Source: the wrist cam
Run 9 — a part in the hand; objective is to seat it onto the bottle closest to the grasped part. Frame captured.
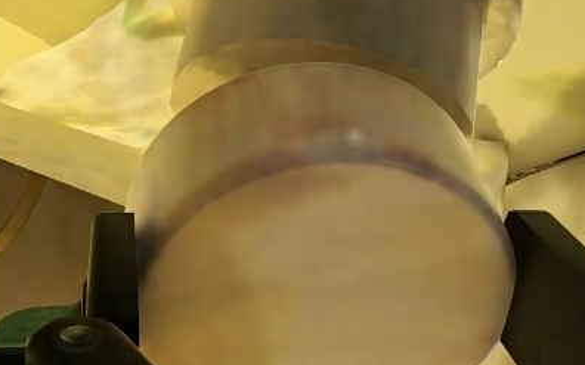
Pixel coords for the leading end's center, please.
(299, 211)

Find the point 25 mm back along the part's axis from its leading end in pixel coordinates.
(321, 308)

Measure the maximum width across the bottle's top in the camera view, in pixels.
304 px

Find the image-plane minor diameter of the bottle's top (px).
150 px

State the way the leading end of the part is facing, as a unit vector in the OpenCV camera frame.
[-0.02, -0.55, 0.84]

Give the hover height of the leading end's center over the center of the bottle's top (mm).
17.4 mm

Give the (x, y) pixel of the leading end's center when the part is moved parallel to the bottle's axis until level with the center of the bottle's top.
(314, 127)

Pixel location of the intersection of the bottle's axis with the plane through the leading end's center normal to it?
(300, 211)

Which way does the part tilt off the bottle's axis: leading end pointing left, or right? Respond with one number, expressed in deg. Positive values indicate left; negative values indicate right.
+14

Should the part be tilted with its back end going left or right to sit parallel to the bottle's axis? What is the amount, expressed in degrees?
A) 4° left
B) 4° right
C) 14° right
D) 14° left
D

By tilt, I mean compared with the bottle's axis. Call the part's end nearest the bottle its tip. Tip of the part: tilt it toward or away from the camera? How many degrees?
Toward, 29°

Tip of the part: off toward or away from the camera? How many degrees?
Away, 29°

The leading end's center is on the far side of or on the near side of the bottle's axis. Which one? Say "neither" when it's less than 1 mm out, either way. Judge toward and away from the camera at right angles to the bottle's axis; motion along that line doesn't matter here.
neither

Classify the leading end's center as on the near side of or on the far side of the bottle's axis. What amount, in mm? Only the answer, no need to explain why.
far side, 0.4 mm
